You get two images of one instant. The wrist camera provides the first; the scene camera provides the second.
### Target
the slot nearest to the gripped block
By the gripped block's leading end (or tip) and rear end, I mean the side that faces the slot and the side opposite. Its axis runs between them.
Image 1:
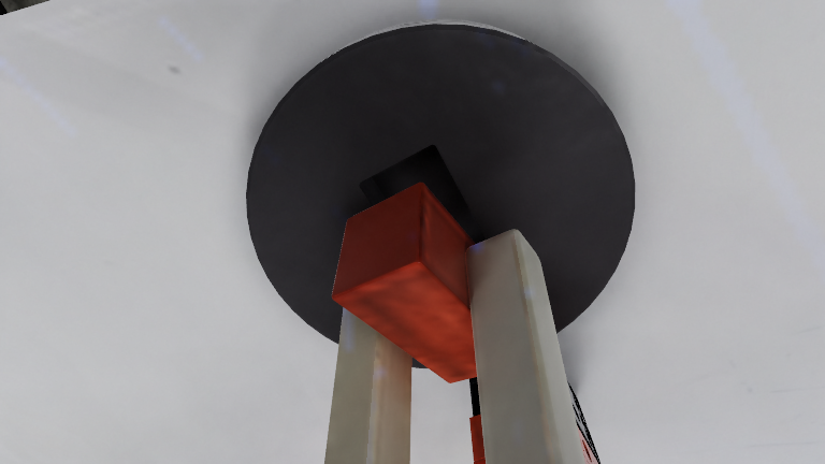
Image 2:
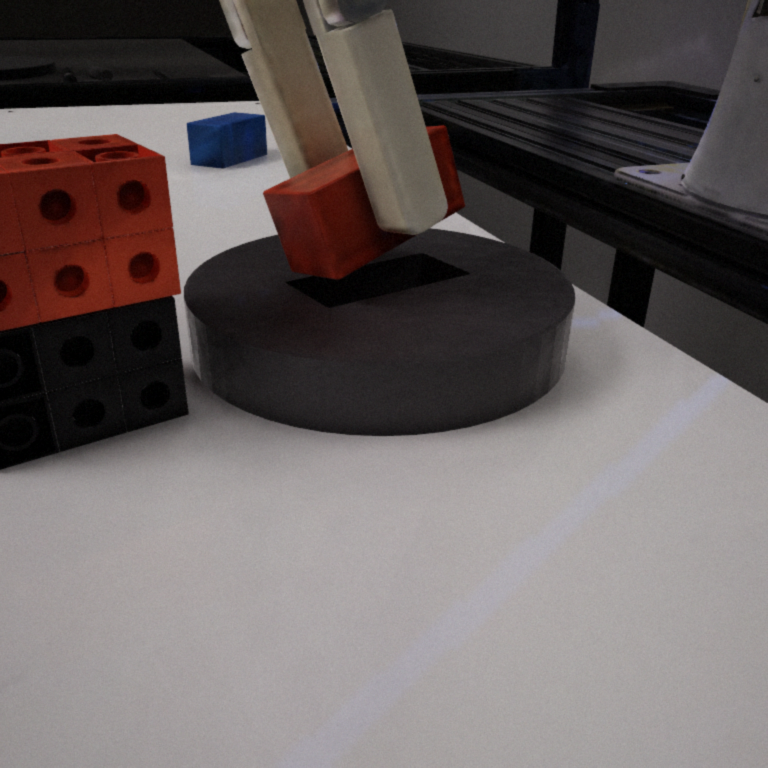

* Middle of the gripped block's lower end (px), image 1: (437, 256)
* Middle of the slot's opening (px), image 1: (437, 235)
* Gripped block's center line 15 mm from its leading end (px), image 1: (437, 294)
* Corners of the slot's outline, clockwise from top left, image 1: (357, 183), (434, 143), (508, 281), (439, 308)
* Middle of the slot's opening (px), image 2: (379, 277)
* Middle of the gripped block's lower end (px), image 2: (380, 239)
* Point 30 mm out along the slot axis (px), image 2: (380, 193)
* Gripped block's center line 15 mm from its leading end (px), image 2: (367, 198)
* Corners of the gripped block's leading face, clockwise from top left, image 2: (290, 272), (415, 204), (467, 206), (338, 281)
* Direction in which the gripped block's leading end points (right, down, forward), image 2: [0.28, 0.84, 0.47]
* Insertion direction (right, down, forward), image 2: [-0.01, 0.88, 0.47]
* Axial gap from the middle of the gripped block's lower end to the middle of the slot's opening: 14.1 mm
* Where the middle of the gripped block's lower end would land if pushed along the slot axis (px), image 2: (379, 277)
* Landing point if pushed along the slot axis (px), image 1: (436, 235)
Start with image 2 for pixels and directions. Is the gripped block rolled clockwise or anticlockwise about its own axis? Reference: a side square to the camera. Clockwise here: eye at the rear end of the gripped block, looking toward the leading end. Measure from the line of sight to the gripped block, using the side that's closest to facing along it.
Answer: Anticlockwise
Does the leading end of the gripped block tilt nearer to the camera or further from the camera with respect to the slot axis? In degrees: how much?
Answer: 1° further
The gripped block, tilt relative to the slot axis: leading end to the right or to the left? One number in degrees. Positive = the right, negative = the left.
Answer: +17
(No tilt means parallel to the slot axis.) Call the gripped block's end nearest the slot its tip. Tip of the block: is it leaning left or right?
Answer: Right.
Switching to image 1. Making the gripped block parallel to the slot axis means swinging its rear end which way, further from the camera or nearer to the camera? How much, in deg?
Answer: 17° nearer
